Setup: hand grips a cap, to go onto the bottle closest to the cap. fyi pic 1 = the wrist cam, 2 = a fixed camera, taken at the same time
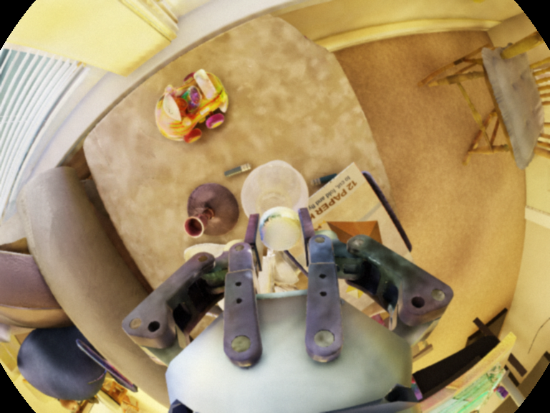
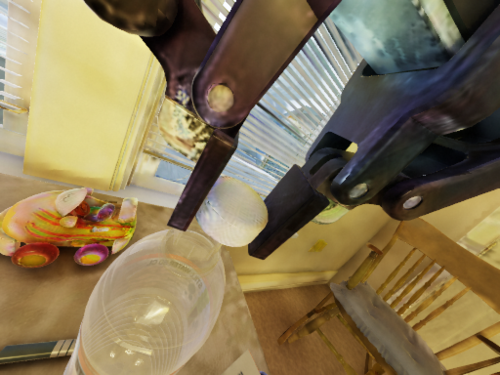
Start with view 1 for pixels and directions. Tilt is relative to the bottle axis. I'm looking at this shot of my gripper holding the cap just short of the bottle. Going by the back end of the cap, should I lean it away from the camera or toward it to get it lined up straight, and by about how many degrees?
Toward the camera, 12°

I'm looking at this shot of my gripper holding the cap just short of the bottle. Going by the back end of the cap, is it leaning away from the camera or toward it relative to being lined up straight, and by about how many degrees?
Away from the camera, 12°

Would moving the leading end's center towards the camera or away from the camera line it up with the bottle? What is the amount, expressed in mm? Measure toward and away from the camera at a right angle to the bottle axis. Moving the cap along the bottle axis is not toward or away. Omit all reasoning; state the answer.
6.2 mm towards

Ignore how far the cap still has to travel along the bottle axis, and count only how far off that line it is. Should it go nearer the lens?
Yes

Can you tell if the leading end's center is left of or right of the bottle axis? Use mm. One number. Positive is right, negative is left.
5.7
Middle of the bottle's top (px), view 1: [273, 209]
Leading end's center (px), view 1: [280, 225]
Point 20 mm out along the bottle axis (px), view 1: [272, 217]
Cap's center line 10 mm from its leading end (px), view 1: [280, 233]
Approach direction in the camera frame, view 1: [0.03, -0.24, 0.97]
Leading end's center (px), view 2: [227, 215]
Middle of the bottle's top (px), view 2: [203, 230]
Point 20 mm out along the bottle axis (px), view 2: [222, 198]
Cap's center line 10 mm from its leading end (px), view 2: [239, 199]
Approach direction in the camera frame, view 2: [-0.52, 0.81, 0.27]
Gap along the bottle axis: 17.1 mm
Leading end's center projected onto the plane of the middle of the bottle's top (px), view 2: [209, 243]
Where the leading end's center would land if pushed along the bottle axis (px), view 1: [280, 218]

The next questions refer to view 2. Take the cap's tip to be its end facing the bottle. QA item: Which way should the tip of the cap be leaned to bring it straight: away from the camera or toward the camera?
The tip should be leaned 12° toward the camera.

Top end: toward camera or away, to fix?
away
